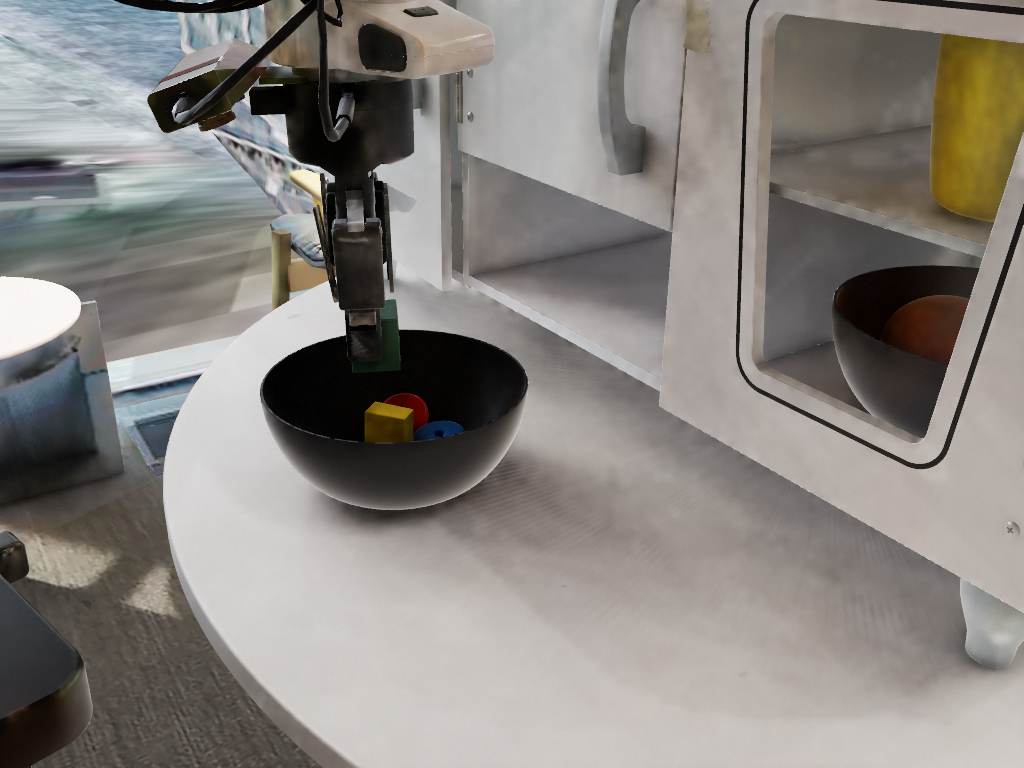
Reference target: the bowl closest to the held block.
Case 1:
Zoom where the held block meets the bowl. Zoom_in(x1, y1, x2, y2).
zoom_in(180, 70, 680, 570)
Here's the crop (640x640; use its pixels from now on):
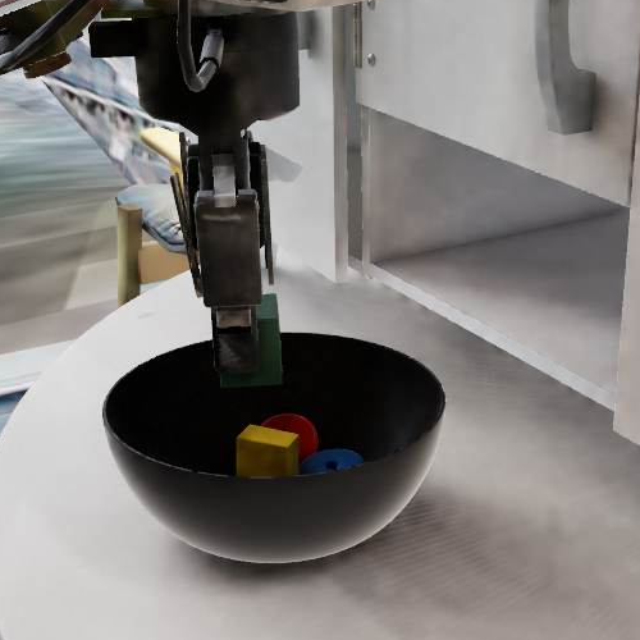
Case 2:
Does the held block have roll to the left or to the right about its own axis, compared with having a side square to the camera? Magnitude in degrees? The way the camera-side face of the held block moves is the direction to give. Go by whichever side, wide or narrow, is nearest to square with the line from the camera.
0.4 deg left
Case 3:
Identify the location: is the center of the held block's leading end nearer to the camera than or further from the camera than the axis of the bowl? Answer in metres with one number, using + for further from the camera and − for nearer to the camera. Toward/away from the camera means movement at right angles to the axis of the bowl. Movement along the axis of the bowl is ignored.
0.019
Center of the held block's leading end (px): (251, 372)
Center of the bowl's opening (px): (276, 396)
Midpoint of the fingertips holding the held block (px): (236, 356)
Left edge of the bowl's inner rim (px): (106, 404)
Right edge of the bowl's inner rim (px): (440, 389)
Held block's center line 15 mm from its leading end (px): (249, 345)
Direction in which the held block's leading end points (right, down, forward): [0.00, 0.91, 0.42]
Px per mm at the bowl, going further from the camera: 0.8
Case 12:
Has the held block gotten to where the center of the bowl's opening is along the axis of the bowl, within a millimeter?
No
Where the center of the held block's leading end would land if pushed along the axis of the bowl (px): (251, 382)
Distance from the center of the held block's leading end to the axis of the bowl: 0.022 m
